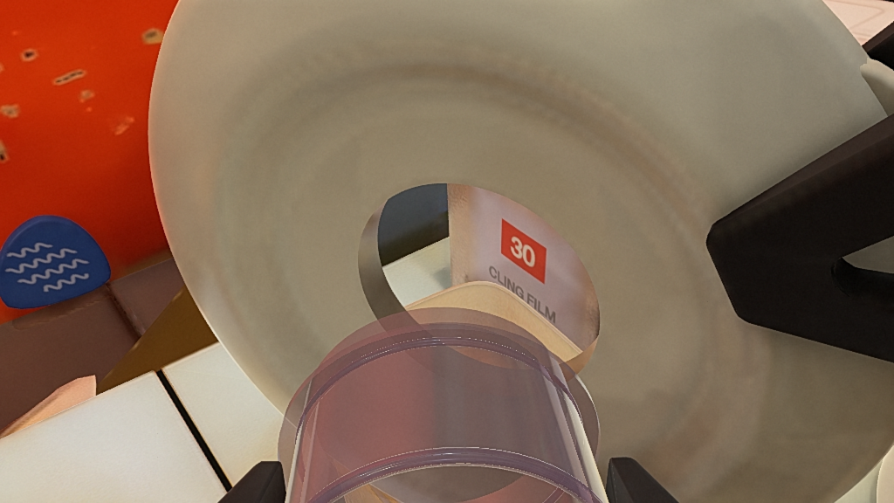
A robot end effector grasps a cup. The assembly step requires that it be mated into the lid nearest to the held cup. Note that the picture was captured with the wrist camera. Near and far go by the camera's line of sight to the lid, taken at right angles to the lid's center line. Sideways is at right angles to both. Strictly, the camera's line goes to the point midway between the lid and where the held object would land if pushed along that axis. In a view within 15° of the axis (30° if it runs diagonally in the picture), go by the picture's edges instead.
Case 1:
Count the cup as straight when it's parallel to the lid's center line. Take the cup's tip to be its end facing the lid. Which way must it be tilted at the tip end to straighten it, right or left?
right

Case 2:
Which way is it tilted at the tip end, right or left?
left

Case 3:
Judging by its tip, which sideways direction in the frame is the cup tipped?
Left

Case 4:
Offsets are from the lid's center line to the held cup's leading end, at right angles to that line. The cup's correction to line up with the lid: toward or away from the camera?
Toward

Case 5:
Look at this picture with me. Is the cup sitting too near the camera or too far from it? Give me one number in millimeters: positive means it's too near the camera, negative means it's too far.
-2.4 mm

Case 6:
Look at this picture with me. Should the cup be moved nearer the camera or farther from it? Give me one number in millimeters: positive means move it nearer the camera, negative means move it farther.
+2.4 mm

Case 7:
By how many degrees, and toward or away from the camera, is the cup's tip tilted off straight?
15 degrees, away from the camera.

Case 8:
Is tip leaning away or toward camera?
away

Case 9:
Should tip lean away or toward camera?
toward

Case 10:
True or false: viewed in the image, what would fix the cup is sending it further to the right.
False

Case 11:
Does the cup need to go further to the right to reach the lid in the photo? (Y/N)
N

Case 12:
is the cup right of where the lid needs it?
yes
